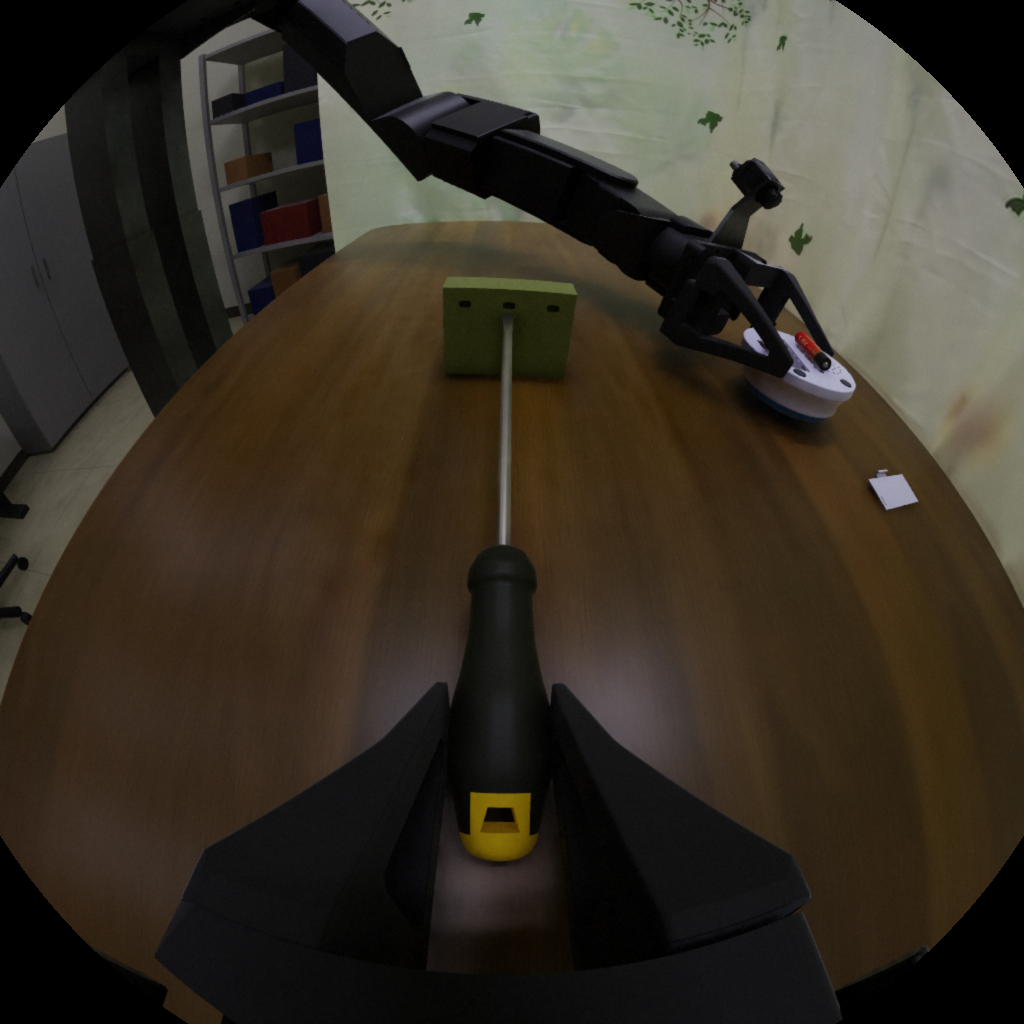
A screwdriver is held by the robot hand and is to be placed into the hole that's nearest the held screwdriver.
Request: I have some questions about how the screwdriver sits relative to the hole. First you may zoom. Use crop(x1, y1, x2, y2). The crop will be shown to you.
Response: crop(460, 270, 560, 370)
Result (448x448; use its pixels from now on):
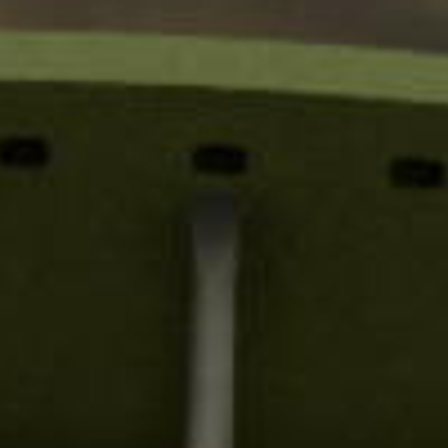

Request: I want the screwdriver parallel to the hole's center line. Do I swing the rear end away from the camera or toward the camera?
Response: toward

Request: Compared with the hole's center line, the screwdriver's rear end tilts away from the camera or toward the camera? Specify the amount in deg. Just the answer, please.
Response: away, 7 degrees

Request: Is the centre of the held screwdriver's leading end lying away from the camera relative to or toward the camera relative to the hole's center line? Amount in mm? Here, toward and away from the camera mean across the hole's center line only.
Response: away, 4.7 mm

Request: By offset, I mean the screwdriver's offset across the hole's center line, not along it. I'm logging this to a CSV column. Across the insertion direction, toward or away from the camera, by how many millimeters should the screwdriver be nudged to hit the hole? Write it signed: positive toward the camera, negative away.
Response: 4.7
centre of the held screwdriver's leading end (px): (215, 195)
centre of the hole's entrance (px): (220, 159)
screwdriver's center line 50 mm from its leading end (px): (209, 415)
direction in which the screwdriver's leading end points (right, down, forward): [0.01, -0.82, 0.57]
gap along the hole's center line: 0.8 mm
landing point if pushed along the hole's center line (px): (215, 193)
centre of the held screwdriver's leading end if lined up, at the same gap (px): (220, 161)
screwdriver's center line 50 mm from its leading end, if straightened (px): (209, 366)
